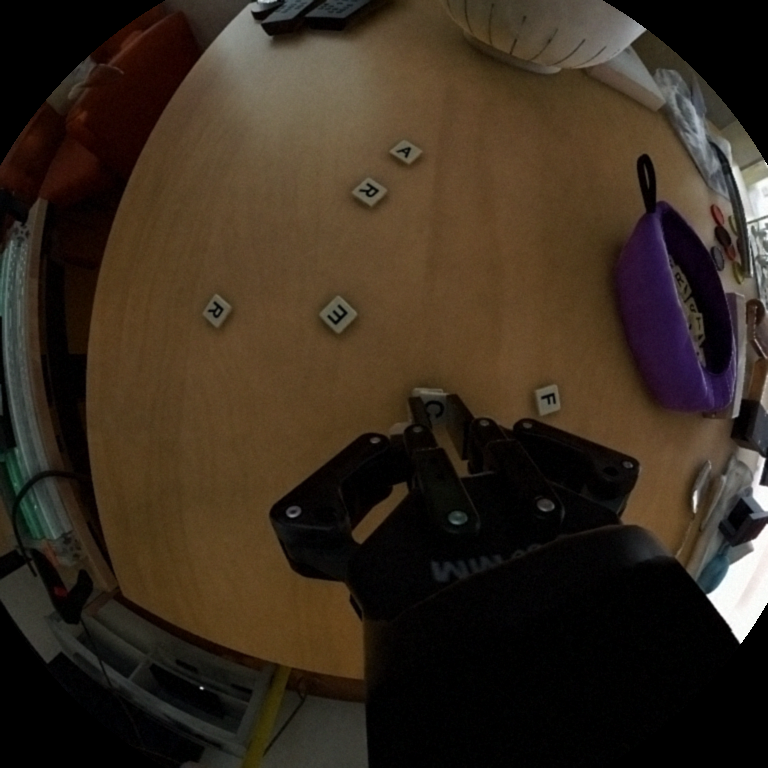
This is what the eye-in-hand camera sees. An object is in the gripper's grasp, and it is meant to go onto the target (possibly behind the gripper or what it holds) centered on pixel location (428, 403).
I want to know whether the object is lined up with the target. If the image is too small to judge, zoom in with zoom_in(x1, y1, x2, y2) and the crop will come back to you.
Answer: zoom_in(380, 350, 480, 450)
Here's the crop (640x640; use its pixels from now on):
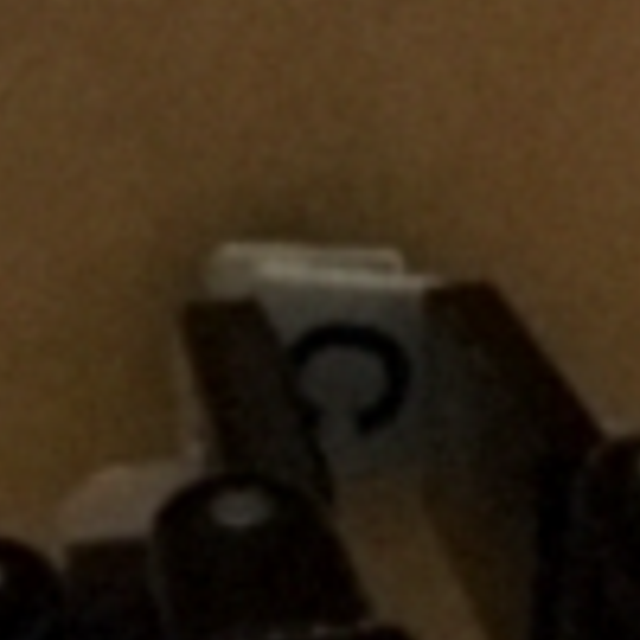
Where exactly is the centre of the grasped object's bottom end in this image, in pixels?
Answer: [335, 368]
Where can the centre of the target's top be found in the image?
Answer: [307, 344]
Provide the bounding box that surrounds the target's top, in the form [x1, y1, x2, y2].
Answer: [207, 245, 407, 441]
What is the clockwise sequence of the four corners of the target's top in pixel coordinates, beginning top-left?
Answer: [216, 245], [407, 252], [396, 441], [207, 436]
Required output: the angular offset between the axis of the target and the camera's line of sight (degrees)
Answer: 10.4
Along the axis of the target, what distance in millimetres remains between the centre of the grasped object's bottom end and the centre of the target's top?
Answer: Can't tell exactly when looking along the axis: about 7 to 27 mm. A side view would settle it.
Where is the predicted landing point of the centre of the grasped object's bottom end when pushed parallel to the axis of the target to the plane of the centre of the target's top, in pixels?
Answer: [310, 343]
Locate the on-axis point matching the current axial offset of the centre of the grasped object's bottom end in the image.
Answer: [332, 369]
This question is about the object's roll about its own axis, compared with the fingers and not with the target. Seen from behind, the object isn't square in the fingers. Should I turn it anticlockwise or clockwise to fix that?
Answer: anticlockwise
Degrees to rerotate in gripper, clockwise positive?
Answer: -10.6°
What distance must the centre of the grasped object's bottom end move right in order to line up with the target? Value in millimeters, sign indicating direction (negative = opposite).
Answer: -0.2
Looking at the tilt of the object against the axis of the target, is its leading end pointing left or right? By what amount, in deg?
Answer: Unclear from this view: somewhere between 12.0° left and 24.0° right. I'd look again from closer, or from another side.
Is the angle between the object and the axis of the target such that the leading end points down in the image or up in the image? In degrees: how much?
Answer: Can't tell exactly from this view: somewhere between 20.0° up and 15.0° down. A closer look or another angle would help.
